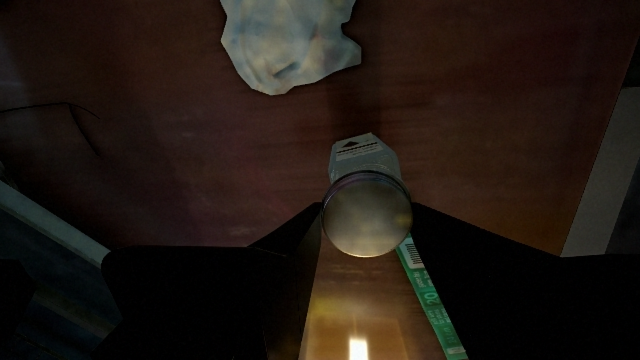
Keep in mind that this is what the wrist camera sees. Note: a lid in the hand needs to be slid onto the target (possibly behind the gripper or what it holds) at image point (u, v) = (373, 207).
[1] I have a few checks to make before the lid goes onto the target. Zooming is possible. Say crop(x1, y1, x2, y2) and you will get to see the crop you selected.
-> crop(280, 120, 440, 280)
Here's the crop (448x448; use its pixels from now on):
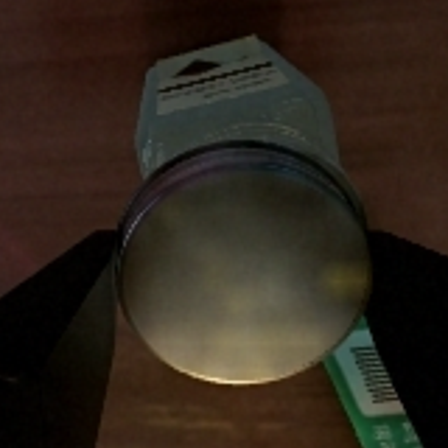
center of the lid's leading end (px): (234, 253)
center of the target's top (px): (262, 245)
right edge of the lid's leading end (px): (359, 223)
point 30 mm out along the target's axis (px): (296, 347)
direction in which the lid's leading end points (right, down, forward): [0.08, -0.35, 0.93]
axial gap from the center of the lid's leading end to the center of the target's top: 1.5 mm
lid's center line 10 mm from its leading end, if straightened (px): (241, 282)
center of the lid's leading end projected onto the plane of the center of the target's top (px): (234, 250)
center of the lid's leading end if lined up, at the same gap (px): (263, 248)
